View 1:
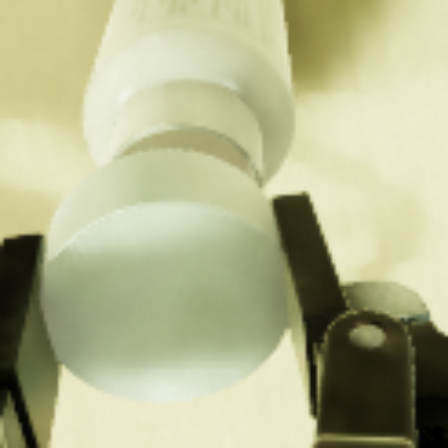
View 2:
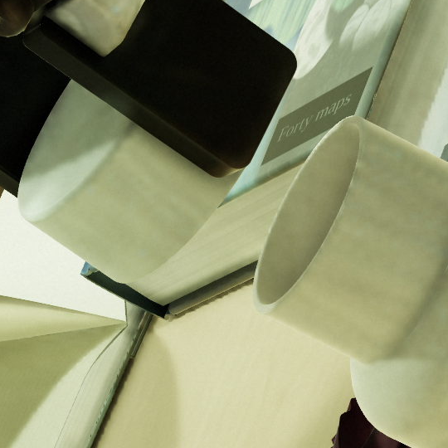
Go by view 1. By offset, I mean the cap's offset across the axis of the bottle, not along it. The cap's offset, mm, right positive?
-2.1 mm
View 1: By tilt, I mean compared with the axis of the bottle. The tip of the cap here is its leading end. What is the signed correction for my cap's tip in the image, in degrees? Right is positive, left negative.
5°
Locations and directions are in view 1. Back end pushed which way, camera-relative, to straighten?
Away from the camera.
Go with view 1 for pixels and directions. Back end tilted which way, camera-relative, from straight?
Toward the camera.
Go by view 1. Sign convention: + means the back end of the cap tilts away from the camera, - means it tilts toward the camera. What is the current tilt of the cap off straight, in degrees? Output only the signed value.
-7
